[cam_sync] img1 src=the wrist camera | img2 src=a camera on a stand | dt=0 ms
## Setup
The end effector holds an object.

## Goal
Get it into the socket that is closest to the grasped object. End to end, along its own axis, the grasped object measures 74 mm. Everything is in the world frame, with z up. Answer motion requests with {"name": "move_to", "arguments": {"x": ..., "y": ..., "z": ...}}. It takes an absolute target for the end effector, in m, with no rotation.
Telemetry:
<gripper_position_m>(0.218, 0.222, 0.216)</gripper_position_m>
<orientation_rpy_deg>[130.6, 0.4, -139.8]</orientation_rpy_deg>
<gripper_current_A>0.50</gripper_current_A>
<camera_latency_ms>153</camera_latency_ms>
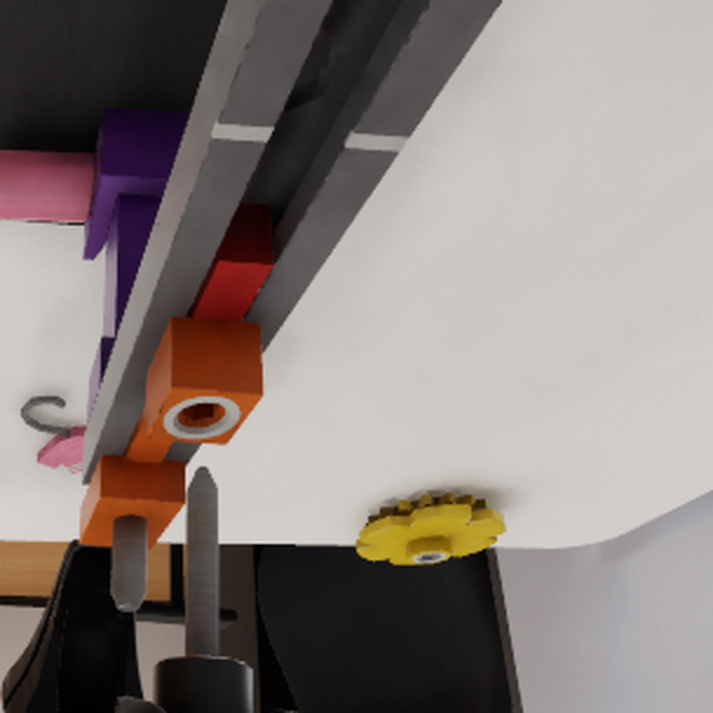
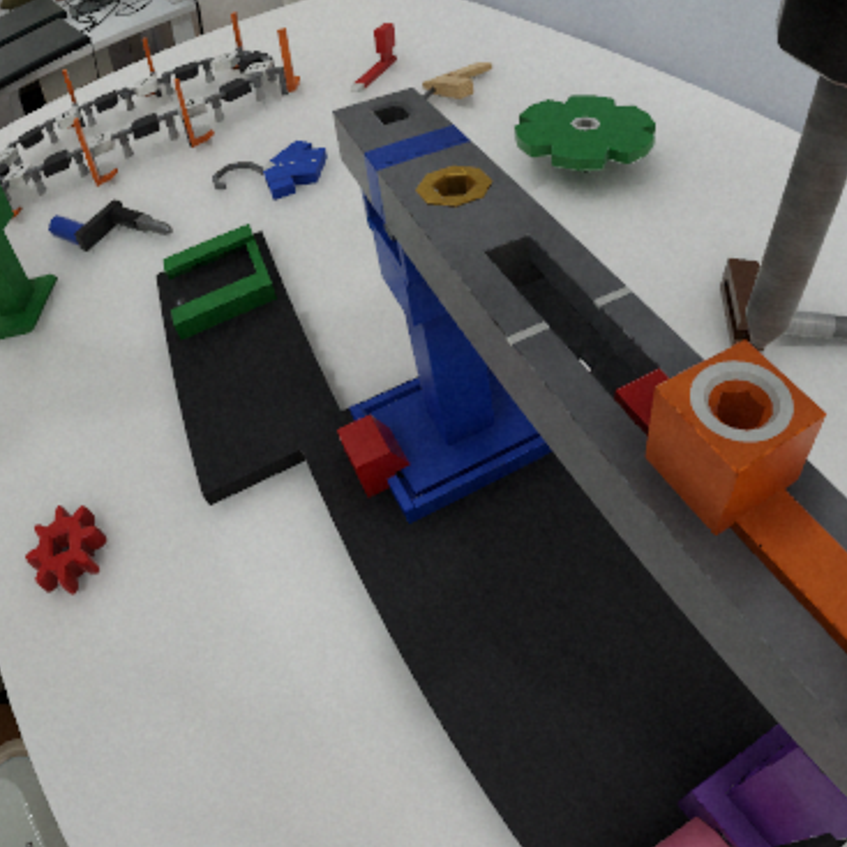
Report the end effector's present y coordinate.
0.222
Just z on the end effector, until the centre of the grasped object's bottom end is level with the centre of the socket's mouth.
{"name": "move_to", "arguments": {"x": 0.218, "y": 0.222, "z": 0.205}}
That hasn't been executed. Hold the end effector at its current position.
{"name": "move_to", "arguments": {"x": 0.218, "y": 0.222, "z": 0.216}}
